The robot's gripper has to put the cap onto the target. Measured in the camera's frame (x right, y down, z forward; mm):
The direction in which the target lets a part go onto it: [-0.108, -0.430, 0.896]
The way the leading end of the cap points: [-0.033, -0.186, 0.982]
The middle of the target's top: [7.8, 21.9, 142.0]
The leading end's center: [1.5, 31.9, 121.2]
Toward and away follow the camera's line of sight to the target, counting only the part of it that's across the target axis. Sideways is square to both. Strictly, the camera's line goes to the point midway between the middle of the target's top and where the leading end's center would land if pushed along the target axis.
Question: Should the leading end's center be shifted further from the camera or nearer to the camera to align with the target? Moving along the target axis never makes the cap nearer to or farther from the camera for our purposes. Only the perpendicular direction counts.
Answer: Further

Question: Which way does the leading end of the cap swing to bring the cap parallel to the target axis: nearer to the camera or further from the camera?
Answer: Nearer

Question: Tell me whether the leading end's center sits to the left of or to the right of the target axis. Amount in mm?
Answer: 8.6 mm left

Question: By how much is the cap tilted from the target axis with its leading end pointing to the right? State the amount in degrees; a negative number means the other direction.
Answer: 1
